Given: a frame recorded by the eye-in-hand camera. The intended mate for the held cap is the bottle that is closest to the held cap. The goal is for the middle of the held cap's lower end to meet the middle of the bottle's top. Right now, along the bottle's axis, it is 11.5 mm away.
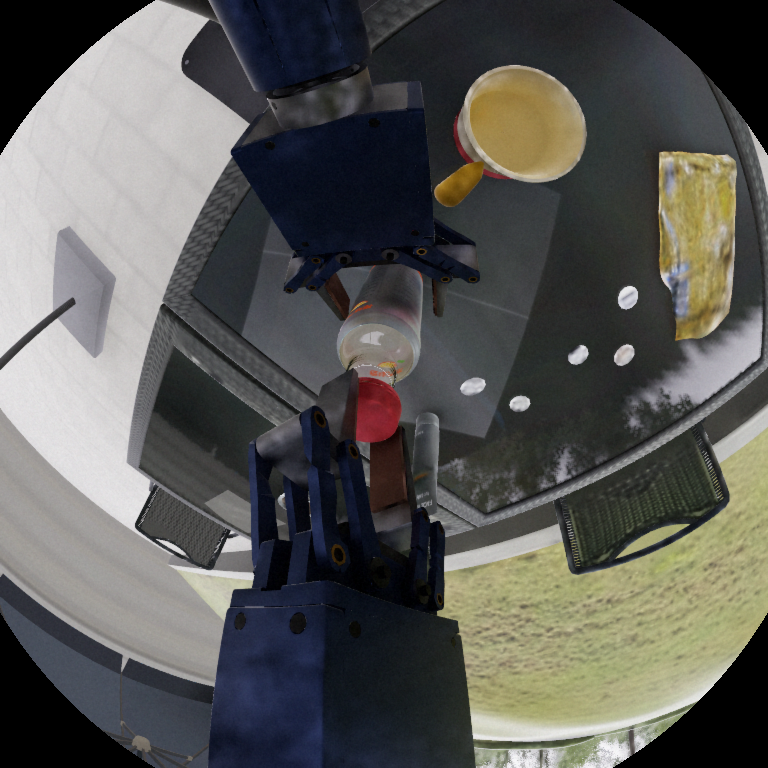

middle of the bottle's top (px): (369, 383)

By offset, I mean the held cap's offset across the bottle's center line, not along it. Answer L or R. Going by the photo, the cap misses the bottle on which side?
R

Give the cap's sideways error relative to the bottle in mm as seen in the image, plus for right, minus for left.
+2 mm

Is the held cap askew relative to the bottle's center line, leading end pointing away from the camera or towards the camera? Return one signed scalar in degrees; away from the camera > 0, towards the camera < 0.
-1
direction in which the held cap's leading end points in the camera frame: [0.12, -0.65, 0.75]
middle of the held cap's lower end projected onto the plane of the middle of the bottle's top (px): (372, 387)
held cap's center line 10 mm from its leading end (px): (366, 412)

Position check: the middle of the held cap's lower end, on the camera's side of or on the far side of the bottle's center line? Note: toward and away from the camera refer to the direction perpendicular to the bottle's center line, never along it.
far side
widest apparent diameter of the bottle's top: 48 px
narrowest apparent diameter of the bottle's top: 36 px
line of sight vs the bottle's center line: 41°
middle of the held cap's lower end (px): (369, 400)
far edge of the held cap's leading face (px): (364, 420)
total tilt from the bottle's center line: 1°
